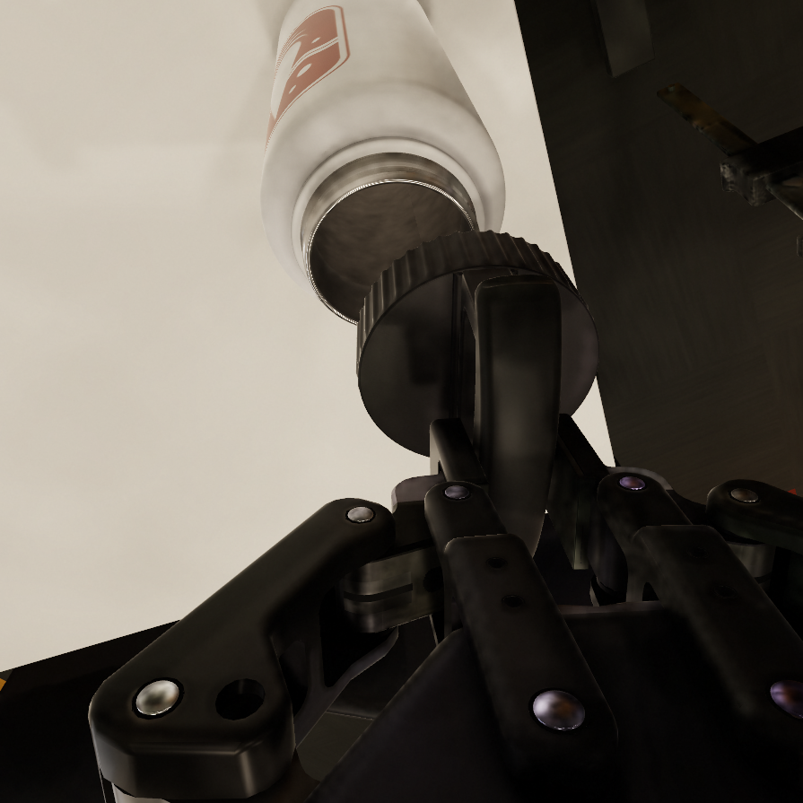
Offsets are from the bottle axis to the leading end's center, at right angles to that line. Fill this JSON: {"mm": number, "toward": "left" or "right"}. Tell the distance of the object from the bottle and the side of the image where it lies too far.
{"mm": 18, "toward": "right"}

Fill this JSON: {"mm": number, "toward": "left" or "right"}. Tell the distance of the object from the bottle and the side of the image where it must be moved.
{"mm": 18, "toward": "left"}

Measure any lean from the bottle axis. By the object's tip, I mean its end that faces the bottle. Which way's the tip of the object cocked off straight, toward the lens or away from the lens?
Away

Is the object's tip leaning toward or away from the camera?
It's leaning away from the camera.

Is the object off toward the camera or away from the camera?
away from the camera

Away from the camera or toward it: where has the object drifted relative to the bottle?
Away from it

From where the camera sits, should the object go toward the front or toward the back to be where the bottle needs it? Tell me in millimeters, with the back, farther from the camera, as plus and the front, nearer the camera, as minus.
-14 mm
